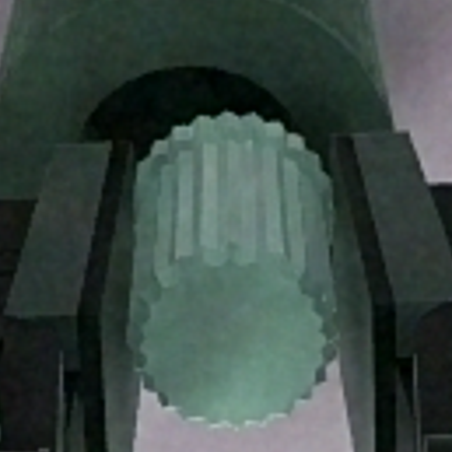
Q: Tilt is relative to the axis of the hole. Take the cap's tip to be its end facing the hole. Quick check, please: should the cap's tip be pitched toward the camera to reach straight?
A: Yes

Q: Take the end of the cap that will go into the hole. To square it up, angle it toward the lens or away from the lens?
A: Toward the lens

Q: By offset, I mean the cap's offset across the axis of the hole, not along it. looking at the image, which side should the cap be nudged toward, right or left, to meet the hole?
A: left

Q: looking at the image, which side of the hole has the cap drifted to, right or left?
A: right
